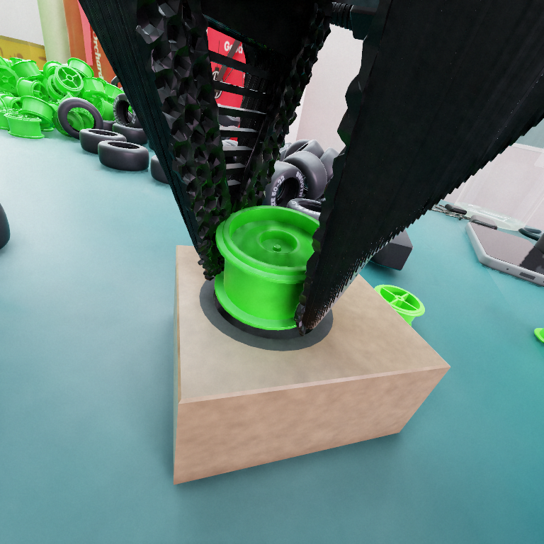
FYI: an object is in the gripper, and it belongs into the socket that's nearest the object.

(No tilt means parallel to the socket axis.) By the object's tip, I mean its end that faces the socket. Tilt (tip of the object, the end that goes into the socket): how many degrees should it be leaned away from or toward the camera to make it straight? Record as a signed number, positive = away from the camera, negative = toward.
-11°
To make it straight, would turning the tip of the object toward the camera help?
Yes
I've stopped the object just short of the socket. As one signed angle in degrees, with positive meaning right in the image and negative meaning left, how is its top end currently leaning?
-2°
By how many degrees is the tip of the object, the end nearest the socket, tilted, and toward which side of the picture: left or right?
2° to the right
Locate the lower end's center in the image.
(268, 289)
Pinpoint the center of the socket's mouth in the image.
(268, 299)
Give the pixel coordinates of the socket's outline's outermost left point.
(215, 286)
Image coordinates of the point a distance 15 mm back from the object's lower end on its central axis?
(276, 253)
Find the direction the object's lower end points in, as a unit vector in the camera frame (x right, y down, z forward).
[-0.15, 0.74, 0.65]
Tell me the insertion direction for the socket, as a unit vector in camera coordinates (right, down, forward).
[-0.21, 0.84, 0.50]
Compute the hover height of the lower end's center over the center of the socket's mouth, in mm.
4.5 mm
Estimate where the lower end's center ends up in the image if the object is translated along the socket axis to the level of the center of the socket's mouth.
(265, 300)
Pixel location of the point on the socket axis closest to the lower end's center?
(270, 288)
